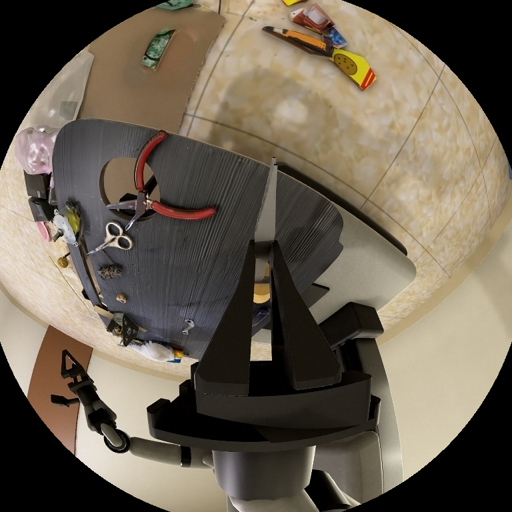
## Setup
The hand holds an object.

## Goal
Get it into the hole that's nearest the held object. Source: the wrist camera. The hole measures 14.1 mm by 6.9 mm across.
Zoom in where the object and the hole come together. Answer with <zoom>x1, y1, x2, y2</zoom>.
<zoom>210, 230, 310, 330</zoom>
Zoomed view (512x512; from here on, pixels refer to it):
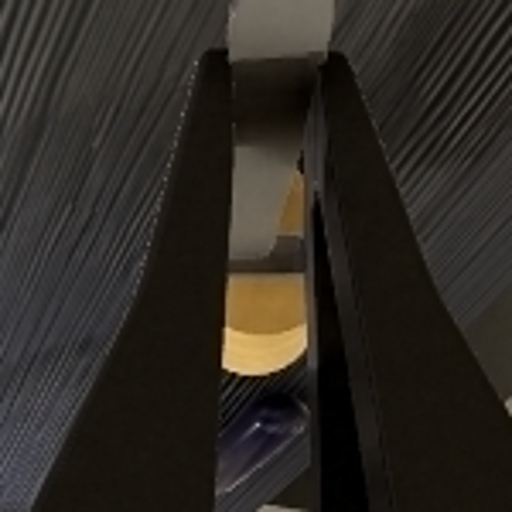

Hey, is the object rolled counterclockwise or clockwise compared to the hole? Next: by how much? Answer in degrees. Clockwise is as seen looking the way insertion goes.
Counterclockwise, 2 degrees

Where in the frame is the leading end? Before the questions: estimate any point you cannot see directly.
(246, 250)

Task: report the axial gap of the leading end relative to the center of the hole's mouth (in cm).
0.05 cm

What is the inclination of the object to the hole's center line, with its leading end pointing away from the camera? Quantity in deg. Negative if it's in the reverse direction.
-4

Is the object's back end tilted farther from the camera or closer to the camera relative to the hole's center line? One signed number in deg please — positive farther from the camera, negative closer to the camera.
4

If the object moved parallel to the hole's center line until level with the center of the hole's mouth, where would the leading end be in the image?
(246, 251)

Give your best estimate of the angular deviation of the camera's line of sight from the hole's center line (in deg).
16 degrees

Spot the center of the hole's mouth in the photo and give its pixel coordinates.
(262, 254)

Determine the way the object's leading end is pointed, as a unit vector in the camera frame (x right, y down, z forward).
[-0.04, 0.46, 0.89]
